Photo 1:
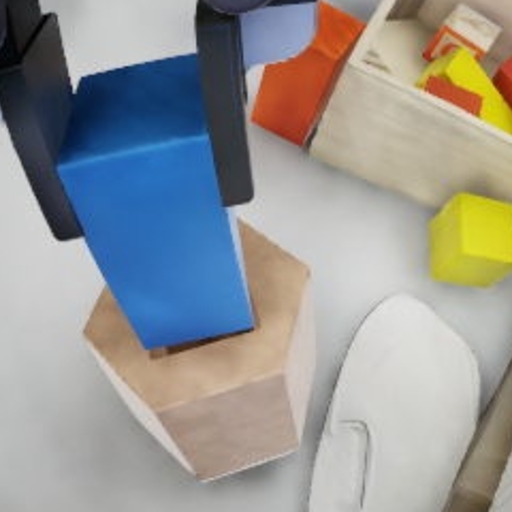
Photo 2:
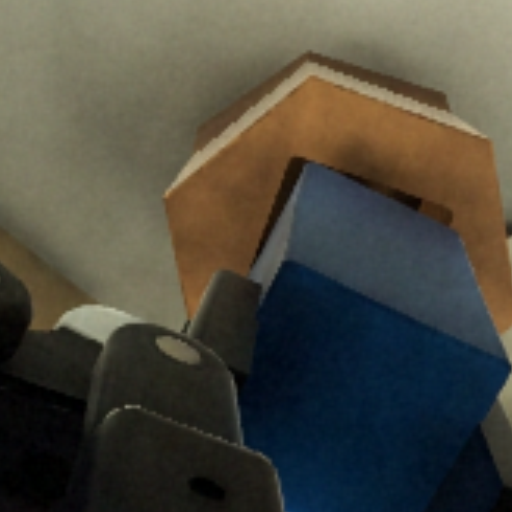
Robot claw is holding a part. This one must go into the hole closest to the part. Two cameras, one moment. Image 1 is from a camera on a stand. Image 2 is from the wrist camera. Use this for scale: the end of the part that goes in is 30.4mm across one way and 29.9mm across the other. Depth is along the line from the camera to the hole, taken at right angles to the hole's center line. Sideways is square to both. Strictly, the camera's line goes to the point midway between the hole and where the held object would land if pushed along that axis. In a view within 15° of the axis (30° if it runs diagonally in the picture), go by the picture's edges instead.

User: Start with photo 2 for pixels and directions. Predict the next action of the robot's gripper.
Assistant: Tilt the part's tail end 3° right, pivoting on its leading end. Turn it 7° counterclockwise, as seen from its tail end. Then push it straight in.
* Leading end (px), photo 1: [194, 292]
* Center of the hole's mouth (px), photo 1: [194, 298]
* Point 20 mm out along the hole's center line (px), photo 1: [179, 245]
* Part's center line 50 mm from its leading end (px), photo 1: [145, 140]
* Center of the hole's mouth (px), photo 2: [344, 264]
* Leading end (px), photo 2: [347, 270]
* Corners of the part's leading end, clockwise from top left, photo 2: [309, 156], [462, 232], [383, 376], [233, 304]
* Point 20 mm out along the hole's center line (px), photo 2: [350, 296]
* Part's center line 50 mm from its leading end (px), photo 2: [345, 383]
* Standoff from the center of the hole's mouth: 2.6 mm
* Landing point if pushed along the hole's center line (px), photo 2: [346, 266]
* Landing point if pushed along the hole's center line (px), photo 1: [196, 298]
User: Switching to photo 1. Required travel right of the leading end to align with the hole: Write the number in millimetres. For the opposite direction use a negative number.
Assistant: -0.4
